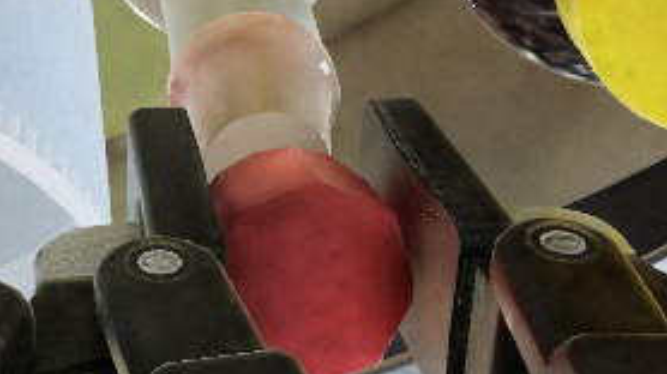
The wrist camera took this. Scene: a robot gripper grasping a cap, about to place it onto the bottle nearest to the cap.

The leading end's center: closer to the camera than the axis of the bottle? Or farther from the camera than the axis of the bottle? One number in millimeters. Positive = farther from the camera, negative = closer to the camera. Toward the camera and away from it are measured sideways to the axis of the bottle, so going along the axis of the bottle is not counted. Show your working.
Leading end at [282, 242], bottle at [266, 166]
Gap along the axis ≈ 25.2 mm
Pushed straight on, it lands at [262, 134]
Its miss has a component of 32.2 px closer to the camera
Scale that way ≈ 6.05 px/mm
Offset = 32.2 / 6.05 = 5.3 mm
Final answer: -5.3
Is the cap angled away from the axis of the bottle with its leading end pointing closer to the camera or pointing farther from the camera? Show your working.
If it were straight, the cap would be seen about 37° from end-on
It's seen about 24° from end-on
Its rear end leans 37 - 24 = 13° closer to the camera, so its leading end points farther from the camera
Final answer: farther
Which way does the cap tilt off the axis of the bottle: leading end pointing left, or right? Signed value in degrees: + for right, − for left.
-8
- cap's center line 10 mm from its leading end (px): [300, 274]
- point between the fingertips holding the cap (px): [267, 173]
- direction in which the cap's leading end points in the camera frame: [-0.07, -0.24, 0.97]
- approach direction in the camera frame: [0.01, -0.48, 0.88]
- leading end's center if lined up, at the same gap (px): [286, 277]
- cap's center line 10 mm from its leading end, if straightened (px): [292, 294]
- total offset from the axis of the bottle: 5.3 mm
